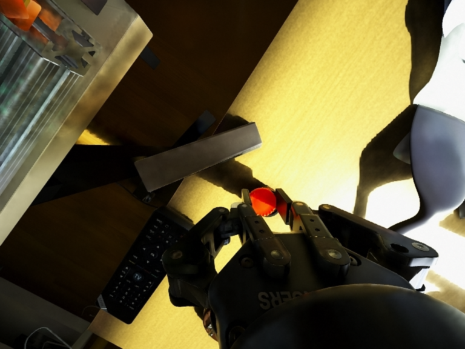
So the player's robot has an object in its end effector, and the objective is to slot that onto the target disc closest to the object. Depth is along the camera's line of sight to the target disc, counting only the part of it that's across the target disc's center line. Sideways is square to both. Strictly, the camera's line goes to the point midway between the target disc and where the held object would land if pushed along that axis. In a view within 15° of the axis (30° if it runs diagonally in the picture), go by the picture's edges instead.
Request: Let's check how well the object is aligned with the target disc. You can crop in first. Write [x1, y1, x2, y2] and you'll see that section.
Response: [210, 160, 310, 260]
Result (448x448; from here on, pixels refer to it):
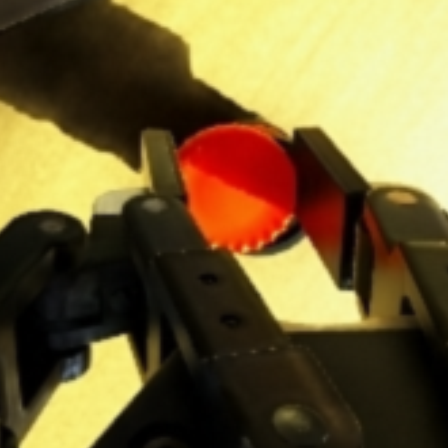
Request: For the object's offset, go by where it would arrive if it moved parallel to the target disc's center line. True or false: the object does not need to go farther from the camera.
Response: False
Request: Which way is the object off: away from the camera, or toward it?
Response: toward
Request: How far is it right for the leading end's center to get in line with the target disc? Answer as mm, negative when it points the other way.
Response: 5.6
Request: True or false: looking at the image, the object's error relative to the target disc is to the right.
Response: False
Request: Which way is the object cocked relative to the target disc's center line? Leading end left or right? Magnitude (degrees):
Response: 0.0 deg
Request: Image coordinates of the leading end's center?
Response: (227, 184)
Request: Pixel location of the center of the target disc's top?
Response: (260, 197)
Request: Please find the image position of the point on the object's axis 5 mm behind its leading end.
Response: (231, 192)
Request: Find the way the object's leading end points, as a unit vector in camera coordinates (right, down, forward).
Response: [-0.01, -0.21, 0.98]
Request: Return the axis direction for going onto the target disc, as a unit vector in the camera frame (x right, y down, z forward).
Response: [0.02, -0.17, 0.99]
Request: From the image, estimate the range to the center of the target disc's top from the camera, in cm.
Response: 18.2 cm
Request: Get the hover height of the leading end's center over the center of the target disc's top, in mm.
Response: 2.6 mm
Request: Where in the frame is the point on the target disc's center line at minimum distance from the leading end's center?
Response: (262, 201)
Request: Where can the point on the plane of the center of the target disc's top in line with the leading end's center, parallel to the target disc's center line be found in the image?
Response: (226, 181)
